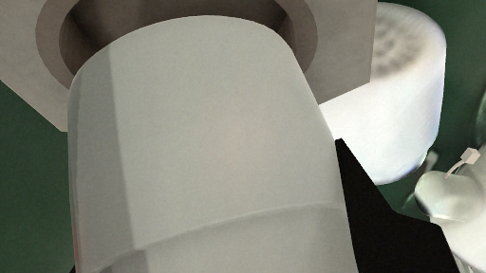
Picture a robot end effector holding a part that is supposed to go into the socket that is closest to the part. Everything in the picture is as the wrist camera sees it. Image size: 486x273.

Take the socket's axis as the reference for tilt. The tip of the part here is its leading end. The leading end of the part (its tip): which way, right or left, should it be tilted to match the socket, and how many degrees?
Right, 11°

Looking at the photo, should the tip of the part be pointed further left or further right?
It should be pointed further right.

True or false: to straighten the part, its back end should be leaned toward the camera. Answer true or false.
true

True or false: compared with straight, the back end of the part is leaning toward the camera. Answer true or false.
false

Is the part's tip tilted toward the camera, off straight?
Yes.
